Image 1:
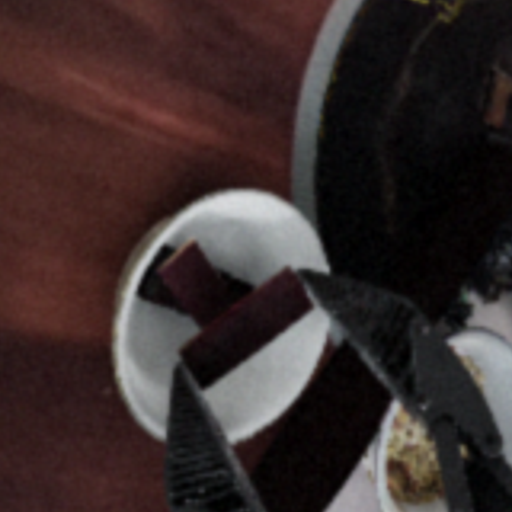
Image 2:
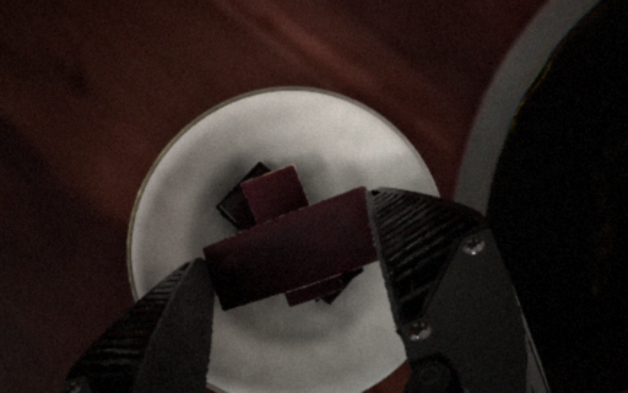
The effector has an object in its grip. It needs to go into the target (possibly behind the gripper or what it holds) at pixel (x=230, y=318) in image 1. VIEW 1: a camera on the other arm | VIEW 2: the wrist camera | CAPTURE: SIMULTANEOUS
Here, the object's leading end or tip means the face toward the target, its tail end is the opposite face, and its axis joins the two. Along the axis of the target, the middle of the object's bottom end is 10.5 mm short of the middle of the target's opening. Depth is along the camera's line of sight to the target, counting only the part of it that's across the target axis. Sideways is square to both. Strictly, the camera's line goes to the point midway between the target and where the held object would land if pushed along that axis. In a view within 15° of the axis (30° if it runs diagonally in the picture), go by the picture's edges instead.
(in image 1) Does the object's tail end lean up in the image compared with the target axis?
no
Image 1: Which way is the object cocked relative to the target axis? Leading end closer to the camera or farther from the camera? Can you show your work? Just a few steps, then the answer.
Leading end at (246, 326)
10 mm back along its center line: (254, 339)
If it were straight, that would be at (259, 335)
The difference has a component of 1.9 px closer to the camera
At about 1.92 px/mm, that's 1.9 / 1.92 = 1.0 mm
Its tail end leans asin(1.0 / 10) = 6° that way, so its leading end points farther from the camera
Answer: farther
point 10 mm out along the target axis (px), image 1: (243, 326)
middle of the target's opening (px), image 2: (290, 247)
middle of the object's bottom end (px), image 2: (293, 250)
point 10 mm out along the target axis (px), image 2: (291, 249)
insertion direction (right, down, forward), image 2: [-0.06, 0.02, 1.00]
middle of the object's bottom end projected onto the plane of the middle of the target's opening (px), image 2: (293, 248)
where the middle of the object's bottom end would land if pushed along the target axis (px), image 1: (232, 318)
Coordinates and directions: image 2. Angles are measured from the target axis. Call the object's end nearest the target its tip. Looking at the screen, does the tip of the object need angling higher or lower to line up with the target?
Lower
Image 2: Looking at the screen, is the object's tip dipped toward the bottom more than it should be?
No
